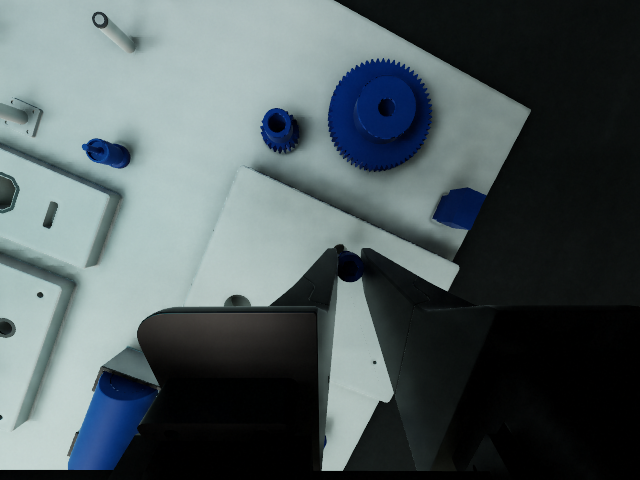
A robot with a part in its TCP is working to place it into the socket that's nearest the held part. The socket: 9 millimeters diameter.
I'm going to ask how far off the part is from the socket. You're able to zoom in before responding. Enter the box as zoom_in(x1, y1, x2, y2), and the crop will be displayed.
zoom_in(310, 210, 410, 310)
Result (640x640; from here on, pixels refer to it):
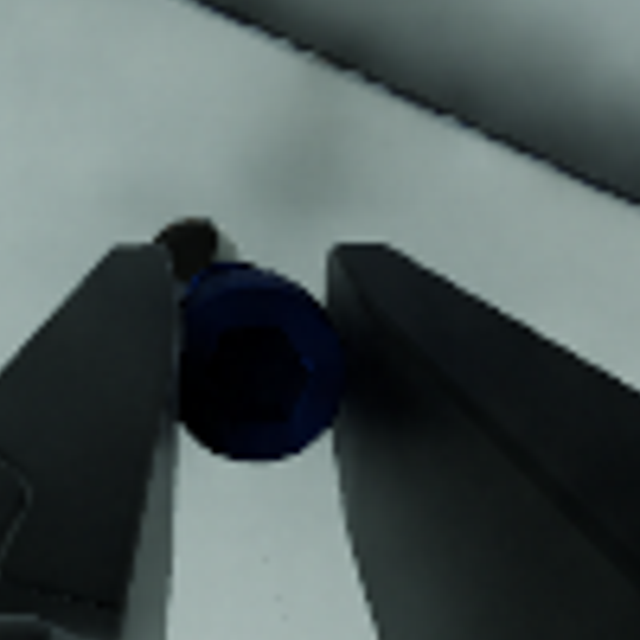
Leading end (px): [231, 304]
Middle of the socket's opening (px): [193, 265]
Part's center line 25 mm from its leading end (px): [252, 365]
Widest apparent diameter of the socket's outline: 94 px
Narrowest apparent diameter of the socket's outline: 90 px
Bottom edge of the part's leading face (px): [230, 350]
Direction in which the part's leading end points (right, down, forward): [0.05, -0.10, 0.99]

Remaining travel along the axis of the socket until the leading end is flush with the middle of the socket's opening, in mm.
Hard to tell from nearly end-on: about 8 to 23 mm. A side view would help.
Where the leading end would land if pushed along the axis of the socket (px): [210, 278]

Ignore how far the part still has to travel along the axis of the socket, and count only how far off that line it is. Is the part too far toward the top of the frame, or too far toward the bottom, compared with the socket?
Too far toward the bottom

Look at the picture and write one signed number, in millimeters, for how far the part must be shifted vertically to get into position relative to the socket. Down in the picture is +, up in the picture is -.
-1 mm

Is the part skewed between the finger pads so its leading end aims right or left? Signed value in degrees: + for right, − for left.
+3

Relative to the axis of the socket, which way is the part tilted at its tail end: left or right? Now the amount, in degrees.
Left, 6°

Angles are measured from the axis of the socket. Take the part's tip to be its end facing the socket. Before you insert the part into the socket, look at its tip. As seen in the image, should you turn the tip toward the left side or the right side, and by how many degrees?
The left side, 6 degrees

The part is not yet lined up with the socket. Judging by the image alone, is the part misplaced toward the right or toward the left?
Toward the right
